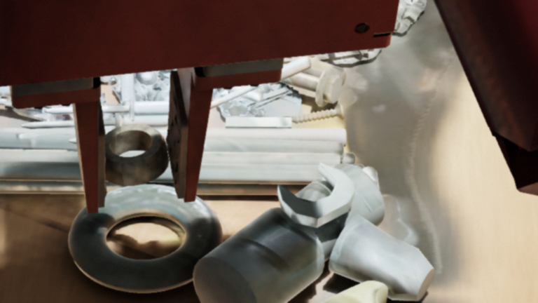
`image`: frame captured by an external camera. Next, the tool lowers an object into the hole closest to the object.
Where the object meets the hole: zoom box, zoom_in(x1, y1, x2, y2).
zoom_in(40, 53, 290, 303)
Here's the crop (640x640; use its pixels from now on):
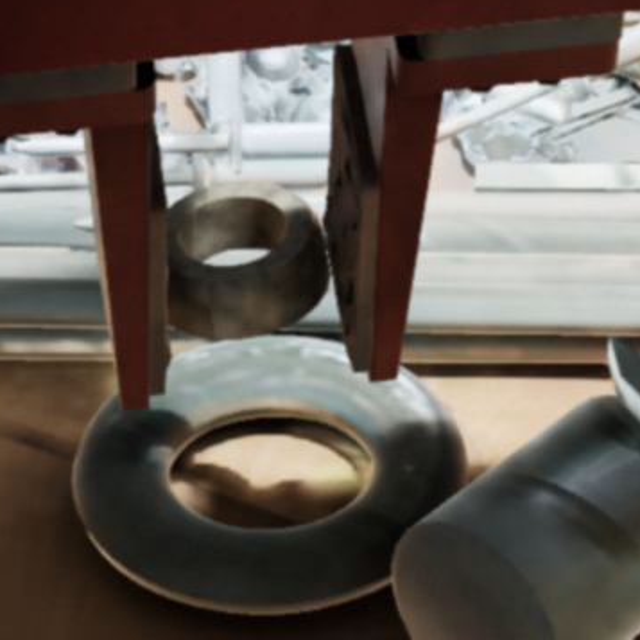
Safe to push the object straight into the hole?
Not yet. Tilt the object's top 5° right, pivoting on its lower end. Shift the object 3 mm right and 7 mm farther from the camera. Then push it straight in.
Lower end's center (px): (240, 282)
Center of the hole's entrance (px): (269, 444)
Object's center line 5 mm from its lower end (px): (235, 251)
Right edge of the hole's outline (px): (396, 437)
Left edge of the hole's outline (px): (142, 451)
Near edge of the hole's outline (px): (274, 528)
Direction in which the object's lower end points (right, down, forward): [0.09, 0.78, 0.62]
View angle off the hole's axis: 50°
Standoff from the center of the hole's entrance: 33 mm
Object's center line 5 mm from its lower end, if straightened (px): (239, 251)
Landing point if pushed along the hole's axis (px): (251, 478)
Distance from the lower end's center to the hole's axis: 7 mm
